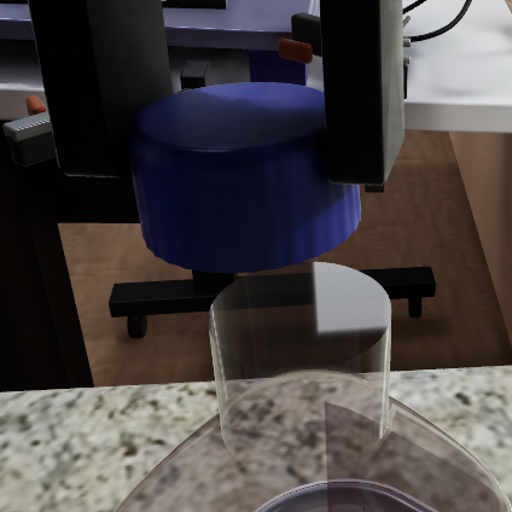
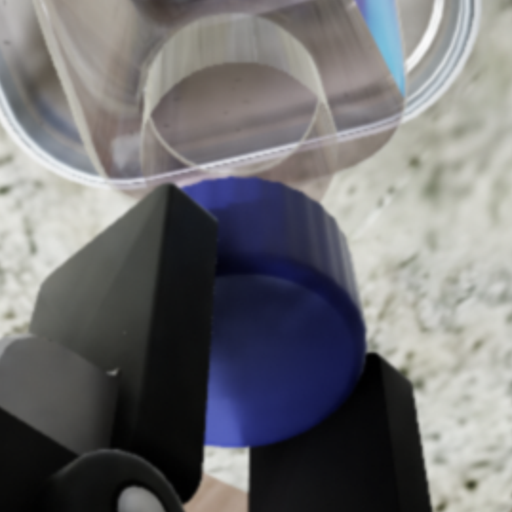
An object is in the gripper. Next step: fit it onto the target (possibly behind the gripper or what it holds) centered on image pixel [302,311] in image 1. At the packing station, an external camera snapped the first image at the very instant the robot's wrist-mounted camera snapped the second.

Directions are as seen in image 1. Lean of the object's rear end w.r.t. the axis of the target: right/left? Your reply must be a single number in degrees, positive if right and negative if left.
-3

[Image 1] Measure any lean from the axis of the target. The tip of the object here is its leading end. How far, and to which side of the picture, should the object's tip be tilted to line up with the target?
3° to the left

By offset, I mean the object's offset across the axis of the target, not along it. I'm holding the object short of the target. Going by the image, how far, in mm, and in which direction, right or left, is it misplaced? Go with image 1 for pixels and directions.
5.8 mm, left

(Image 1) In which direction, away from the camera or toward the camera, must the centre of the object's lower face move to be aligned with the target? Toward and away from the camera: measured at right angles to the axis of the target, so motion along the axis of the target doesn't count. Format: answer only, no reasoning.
toward

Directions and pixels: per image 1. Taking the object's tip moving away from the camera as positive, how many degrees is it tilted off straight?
-4°

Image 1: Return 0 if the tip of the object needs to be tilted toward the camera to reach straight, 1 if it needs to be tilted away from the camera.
1

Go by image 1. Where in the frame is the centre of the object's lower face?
(255, 219)

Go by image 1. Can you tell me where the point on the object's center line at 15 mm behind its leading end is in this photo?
(243, 124)

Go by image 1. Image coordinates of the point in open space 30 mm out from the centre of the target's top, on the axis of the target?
(293, 119)

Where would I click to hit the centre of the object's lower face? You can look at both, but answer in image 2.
(234, 279)

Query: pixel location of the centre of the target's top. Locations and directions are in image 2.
(239, 156)

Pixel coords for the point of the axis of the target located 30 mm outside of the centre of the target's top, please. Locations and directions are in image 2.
(252, 278)

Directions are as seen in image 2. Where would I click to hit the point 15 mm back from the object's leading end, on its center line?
(240, 355)

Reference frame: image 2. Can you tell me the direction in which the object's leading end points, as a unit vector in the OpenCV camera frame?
[-0.08, -0.61, 0.79]

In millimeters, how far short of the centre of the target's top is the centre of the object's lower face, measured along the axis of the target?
8.6 mm

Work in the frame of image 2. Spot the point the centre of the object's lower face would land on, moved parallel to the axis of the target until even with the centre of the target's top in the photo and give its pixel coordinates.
(231, 246)

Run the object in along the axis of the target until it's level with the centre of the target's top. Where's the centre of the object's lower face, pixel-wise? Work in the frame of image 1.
(259, 267)

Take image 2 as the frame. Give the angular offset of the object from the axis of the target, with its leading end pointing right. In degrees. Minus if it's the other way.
0
